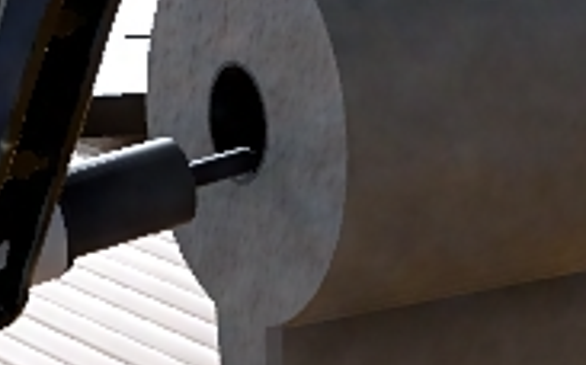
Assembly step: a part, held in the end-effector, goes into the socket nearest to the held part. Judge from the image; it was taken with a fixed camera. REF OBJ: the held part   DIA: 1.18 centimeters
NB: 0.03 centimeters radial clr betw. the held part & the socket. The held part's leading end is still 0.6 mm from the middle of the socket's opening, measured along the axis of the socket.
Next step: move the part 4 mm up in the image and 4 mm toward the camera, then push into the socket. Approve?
No. That move goes the wrong way. Swing the part's back end 8 degrees up in the image and 3 degrees toward the camera, pivoting on its leading end. Move the part 4 mm up in the image and 4 mm away from the camera. Then push it straight in.
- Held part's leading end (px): [255, 157]
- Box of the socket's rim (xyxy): [209, 65, 265, 179]
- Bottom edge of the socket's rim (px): [243, 179]
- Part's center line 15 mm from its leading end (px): [128, 195]
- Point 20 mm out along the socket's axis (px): [67, 142]
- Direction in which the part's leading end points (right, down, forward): [0.84, -0.19, 0.50]
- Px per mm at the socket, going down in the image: 9.2
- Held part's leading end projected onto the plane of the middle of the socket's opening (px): [259, 156]
